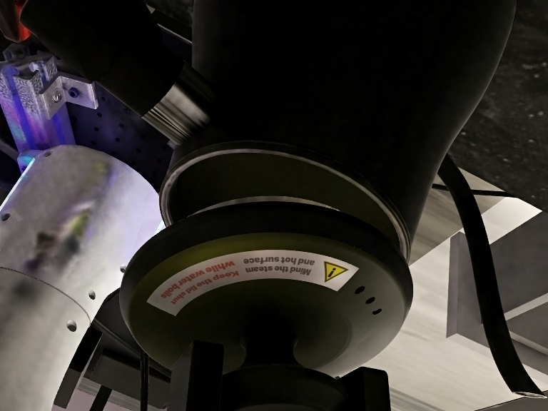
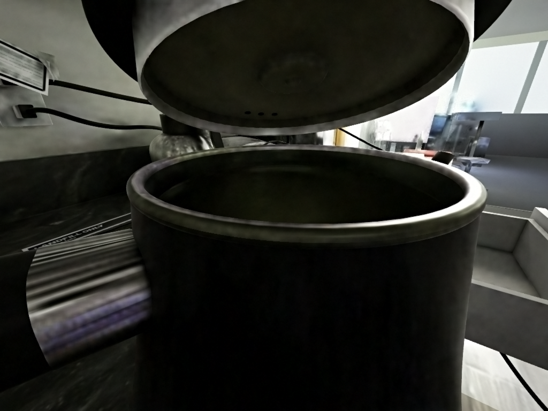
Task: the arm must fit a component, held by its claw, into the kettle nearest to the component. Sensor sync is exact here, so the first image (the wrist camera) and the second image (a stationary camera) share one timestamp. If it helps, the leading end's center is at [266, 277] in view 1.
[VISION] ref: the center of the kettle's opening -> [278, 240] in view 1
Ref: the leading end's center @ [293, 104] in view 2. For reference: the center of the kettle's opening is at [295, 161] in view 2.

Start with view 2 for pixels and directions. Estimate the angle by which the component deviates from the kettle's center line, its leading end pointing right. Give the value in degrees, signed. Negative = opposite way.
+5
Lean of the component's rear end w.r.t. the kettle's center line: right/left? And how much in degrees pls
Left, 5°
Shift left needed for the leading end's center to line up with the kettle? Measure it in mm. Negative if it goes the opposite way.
-1
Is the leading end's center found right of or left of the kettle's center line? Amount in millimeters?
Left, 1 mm
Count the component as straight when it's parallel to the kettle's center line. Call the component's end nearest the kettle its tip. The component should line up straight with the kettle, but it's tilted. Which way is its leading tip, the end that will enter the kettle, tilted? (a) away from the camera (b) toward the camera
b
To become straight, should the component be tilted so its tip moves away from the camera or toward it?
It should be tilted so its tip moves away from the camera.
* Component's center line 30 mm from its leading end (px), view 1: [270, 370]
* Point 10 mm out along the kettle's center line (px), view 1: [270, 266]
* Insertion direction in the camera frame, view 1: [0.25, -0.75, 0.61]
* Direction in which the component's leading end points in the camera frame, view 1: [-0.04, -0.70, 0.71]
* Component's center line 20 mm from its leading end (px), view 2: [289, 22]
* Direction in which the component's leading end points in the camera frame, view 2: [0.06, 1.00, 0.08]
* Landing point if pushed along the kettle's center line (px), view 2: [292, 161]
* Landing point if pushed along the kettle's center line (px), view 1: [278, 239]
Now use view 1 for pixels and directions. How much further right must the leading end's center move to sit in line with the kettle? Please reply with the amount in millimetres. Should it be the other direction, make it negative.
0
